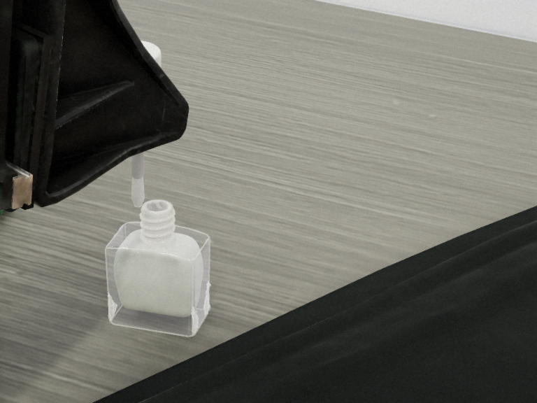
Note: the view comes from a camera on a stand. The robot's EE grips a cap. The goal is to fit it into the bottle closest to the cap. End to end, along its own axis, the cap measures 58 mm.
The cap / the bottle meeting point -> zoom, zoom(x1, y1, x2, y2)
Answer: zoom(70, 130, 170, 230)
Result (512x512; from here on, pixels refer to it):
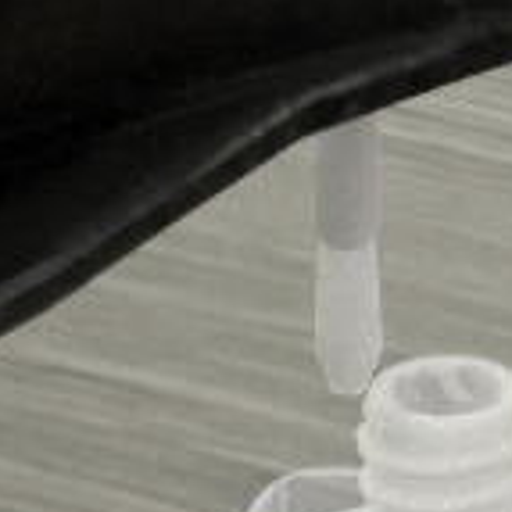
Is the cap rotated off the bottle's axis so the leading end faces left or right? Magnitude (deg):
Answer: Left, 1 degree
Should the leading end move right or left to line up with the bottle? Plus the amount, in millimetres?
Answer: Right, 6.4 mm
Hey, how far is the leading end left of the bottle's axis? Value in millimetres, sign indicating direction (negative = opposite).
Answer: 6.4
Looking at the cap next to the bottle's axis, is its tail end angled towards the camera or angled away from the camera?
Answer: Towards
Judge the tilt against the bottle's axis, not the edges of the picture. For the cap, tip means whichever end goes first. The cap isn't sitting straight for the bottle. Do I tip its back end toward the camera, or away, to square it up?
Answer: Away
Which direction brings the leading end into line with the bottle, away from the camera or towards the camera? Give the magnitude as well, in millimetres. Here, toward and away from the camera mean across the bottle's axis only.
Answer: Away, 1.0 mm
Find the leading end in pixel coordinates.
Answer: (349, 387)
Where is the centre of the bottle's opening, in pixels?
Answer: (447, 388)
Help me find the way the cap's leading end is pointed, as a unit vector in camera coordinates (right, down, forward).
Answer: [-0.03, 0.85, 0.52]
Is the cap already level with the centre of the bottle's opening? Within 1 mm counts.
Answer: Yes
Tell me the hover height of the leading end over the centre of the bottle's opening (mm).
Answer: 0.8 mm
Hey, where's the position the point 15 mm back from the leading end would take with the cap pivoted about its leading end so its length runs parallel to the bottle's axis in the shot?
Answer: (343, 180)
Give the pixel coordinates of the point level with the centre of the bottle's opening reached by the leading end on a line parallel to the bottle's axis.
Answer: (349, 397)
